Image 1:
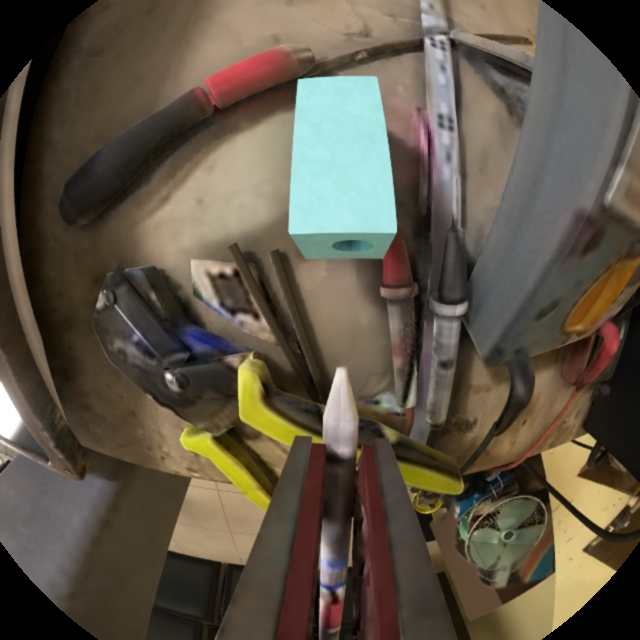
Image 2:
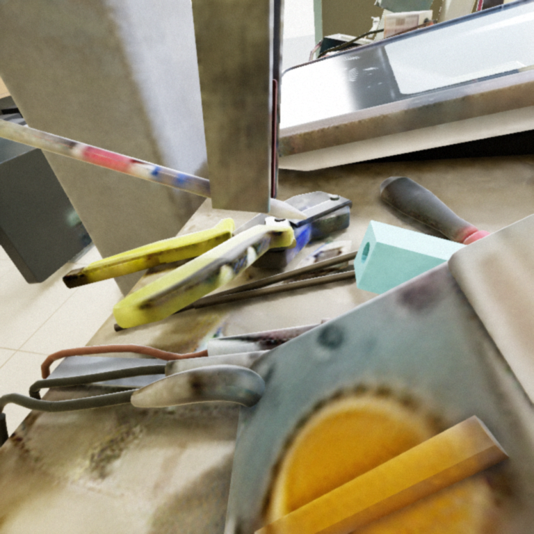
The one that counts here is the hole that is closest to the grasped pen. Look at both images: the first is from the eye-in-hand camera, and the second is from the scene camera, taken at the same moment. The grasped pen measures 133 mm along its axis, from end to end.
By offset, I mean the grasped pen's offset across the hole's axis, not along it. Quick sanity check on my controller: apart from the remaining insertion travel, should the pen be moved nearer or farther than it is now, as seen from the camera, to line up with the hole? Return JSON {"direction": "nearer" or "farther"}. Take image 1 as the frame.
{"direction": "farther"}

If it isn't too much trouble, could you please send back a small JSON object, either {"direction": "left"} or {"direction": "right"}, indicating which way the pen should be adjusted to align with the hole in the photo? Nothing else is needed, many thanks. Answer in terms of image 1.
{"direction": "right"}
